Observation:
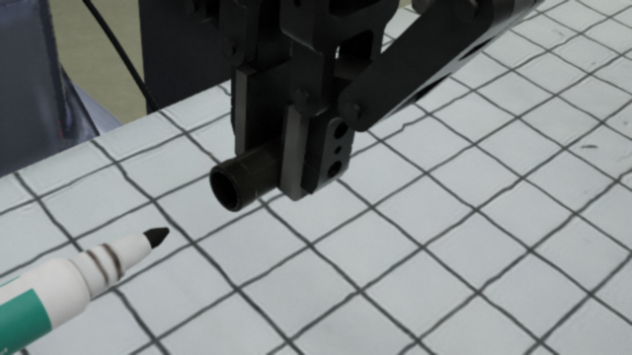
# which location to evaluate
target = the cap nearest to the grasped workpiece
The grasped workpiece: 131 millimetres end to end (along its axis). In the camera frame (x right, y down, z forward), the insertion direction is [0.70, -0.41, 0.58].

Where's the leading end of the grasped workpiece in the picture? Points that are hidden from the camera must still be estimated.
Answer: (168, 229)
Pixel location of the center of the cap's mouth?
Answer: (224, 190)
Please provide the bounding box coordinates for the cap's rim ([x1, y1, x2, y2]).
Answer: [211, 171, 237, 208]
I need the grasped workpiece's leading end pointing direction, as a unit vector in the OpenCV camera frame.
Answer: [0.70, -0.42, 0.58]
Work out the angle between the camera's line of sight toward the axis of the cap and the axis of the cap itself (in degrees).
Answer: 62
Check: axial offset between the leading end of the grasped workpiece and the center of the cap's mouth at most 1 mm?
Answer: No
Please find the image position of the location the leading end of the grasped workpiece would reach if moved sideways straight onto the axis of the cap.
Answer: (156, 227)
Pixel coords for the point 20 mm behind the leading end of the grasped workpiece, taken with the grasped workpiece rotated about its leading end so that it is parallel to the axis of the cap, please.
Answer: (106, 263)
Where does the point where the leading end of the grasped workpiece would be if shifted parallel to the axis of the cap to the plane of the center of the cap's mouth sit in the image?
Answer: (237, 191)
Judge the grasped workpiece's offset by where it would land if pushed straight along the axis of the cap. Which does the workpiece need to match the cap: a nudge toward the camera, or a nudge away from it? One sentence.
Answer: It needs a nudge away from the camera.
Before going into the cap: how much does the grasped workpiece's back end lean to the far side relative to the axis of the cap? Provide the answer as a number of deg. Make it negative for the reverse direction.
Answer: 0
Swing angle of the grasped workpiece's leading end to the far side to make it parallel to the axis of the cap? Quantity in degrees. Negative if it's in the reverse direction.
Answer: 0
